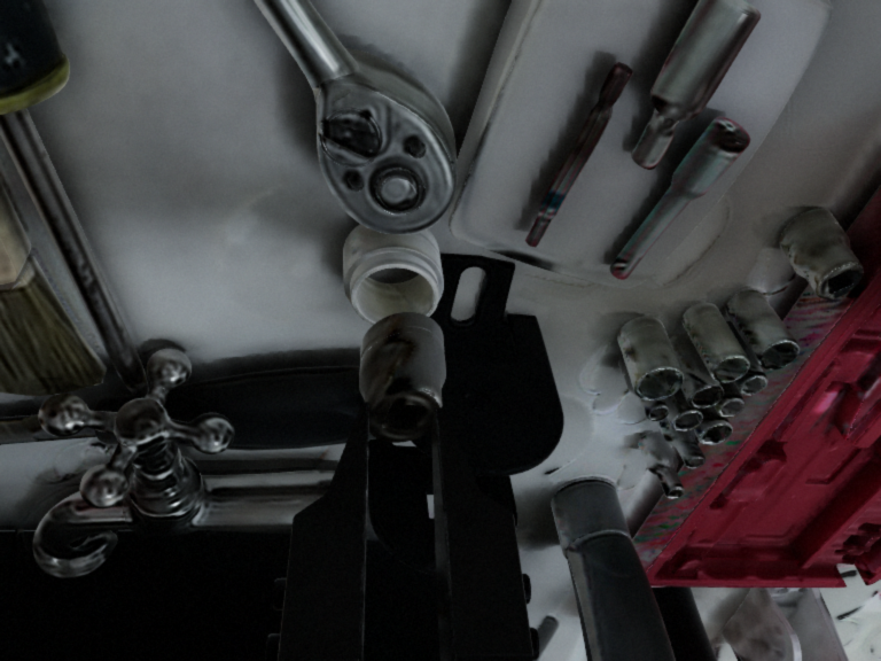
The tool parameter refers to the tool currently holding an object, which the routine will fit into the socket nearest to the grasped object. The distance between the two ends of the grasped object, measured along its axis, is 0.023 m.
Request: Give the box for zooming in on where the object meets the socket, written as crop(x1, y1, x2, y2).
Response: crop(220, 140, 550, 470)
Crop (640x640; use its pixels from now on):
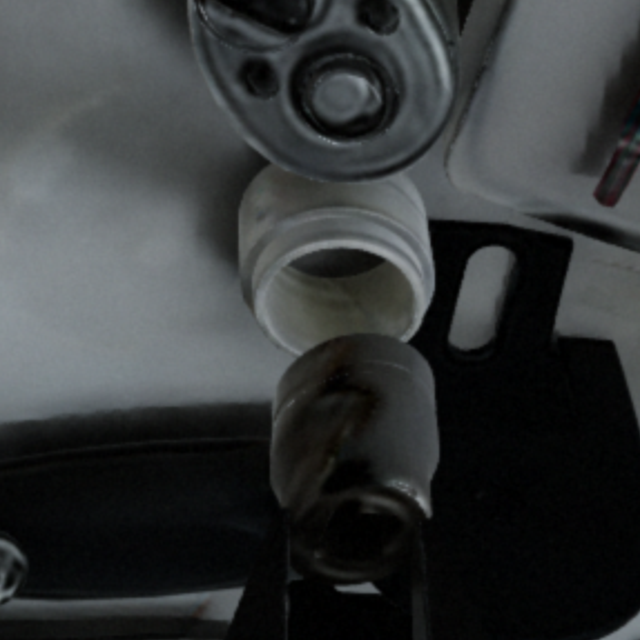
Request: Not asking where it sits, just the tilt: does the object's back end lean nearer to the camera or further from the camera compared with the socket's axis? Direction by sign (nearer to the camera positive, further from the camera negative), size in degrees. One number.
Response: +2
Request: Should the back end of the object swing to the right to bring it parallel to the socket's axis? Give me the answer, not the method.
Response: Yes
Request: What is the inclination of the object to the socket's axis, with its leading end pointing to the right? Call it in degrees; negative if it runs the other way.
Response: +4
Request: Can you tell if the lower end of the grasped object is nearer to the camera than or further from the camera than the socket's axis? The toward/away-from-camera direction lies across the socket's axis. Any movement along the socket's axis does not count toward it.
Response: Nearer
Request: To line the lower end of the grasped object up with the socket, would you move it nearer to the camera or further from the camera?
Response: Further
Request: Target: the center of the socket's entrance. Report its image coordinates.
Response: (339, 306)
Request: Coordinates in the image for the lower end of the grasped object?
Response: (352, 391)
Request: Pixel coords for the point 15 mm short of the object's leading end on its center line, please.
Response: (354, 479)
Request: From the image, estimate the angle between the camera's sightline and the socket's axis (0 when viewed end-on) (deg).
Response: 40
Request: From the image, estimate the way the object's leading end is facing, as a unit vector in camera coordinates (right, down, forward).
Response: [-0.05, -0.65, 0.76]
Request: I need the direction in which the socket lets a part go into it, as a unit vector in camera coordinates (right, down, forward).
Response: [-0.12, -0.67, 0.73]
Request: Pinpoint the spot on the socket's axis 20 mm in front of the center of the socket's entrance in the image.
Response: (351, 405)
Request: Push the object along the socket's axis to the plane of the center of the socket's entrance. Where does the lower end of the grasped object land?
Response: (335, 252)
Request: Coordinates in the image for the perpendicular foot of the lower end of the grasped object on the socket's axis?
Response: (356, 446)
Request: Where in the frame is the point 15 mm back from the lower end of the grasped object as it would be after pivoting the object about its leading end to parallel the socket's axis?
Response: (363, 481)
